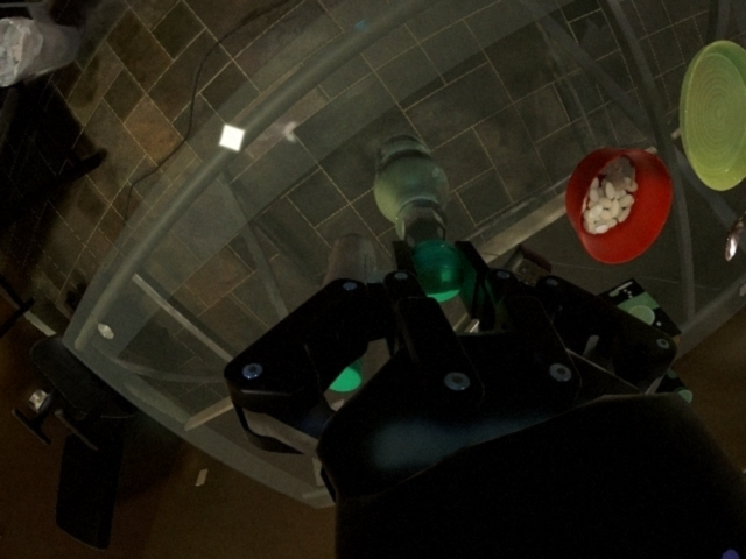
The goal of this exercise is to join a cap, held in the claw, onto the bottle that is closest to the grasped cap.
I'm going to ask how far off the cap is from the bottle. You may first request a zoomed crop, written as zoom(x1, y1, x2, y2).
zoom(380, 190, 500, 310)
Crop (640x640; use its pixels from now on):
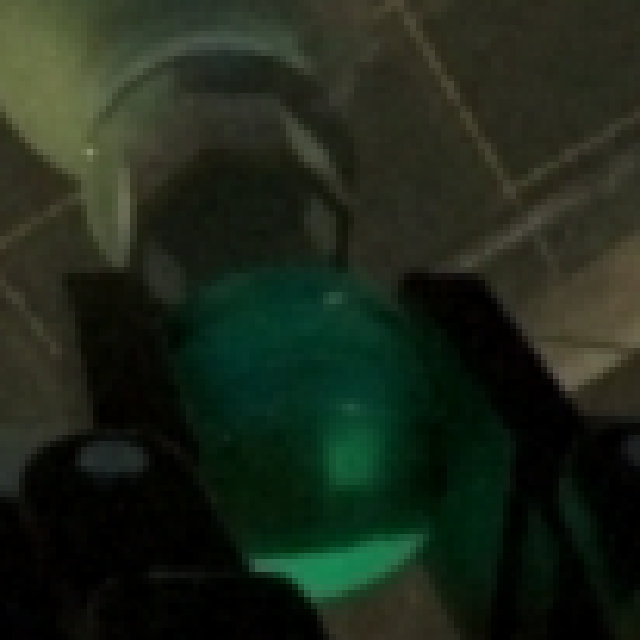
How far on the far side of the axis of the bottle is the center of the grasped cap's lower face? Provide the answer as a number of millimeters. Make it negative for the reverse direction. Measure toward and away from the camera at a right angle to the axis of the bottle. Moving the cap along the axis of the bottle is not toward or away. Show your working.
Leading end at [275, 372], bottle at [240, 251]
Gap along the axis ≈ 5.0 mm
Pushed straight on, it lands at [268, 344]
Its miss has a component of 97.9 px away from the camera
Scale that way ≈ 9.85 px/mm
Offset = 97.9 / 9.85 = 9.9 mm
Answer: 9.9
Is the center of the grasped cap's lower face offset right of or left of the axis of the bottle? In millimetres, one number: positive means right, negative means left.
0.2
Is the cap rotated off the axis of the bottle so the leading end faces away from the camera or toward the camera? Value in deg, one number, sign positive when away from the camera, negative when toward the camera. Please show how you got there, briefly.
If it were straight, the cap would be seen about 31° from end-on
It's seen about 46° from end-on
Its tail end leans 46 - 31 = 15° away from the camera, so its leading end points toward the camera
Answer: -15
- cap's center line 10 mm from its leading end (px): [291, 456]
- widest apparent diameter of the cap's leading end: 292 px
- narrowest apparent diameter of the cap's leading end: 203 px
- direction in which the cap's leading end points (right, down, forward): [-0.02, -0.75, 0.66]
